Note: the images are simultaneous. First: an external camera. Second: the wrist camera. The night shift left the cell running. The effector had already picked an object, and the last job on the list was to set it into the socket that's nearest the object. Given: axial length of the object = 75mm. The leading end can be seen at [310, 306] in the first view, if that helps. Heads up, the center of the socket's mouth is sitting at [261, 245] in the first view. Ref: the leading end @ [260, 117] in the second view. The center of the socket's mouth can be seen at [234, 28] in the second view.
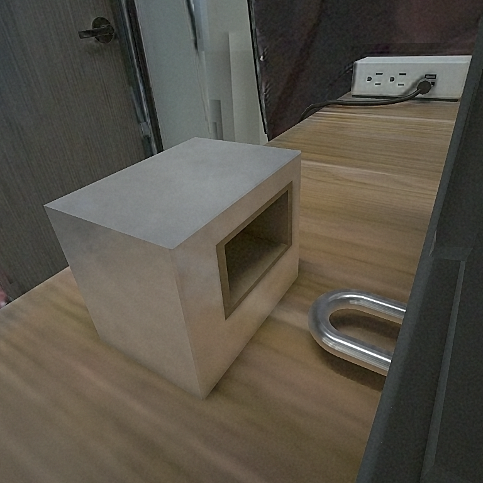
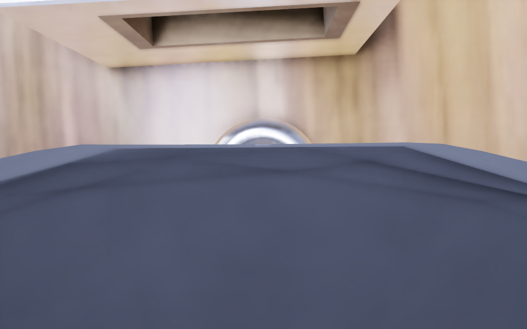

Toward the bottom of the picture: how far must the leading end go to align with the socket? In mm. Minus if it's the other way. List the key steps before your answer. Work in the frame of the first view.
Leading end at [310, 306], socket at [261, 245]
Gap along the axis ≈ 18.9 mm
Pushed straight in, it lands at [268, 291]
Its miss has a component of 41.9 px toward the bottom of the picture
Scale that way ≈ 2.52 px/mm
Offset = 41.9 / 2.52 = 16.6 mm
Answer: -16.6
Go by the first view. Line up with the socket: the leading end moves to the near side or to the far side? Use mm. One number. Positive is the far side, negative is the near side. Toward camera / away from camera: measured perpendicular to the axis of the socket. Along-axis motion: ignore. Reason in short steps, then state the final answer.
The first view: leading end at [310, 306], socket at [261, 245]
The second view: leading end at [260, 117], socket at [234, 28]
Let g be the gap along the axis, d the offset away from the first view's camera, and s the offset downward in the first view
s ≈ 16.6 mm
In the first view it looks 25.5 mm out along the axis: 0.9 g + 0.43 d - 0.03 s = 25.5
In the second view it looks 5.9 mm across the axis (right is positive): 0.78 d - 0.62 s = 5.9
Solving: g = 19.0 mm, d = 20.8 mm
Answer: -20.8
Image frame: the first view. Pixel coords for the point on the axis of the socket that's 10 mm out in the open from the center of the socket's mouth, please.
[285, 252]
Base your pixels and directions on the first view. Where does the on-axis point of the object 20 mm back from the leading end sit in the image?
[361, 324]
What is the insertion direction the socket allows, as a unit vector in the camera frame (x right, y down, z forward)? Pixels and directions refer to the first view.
[-0.84, -0.25, 0.48]
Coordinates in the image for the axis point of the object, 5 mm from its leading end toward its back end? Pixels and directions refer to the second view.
[261, 135]
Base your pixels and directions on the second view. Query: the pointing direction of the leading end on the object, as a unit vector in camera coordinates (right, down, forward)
[-0.05, -1.00, -0.01]
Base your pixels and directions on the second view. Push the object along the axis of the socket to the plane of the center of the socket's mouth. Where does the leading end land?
[256, 51]
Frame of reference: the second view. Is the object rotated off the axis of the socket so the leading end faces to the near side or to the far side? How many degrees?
0°
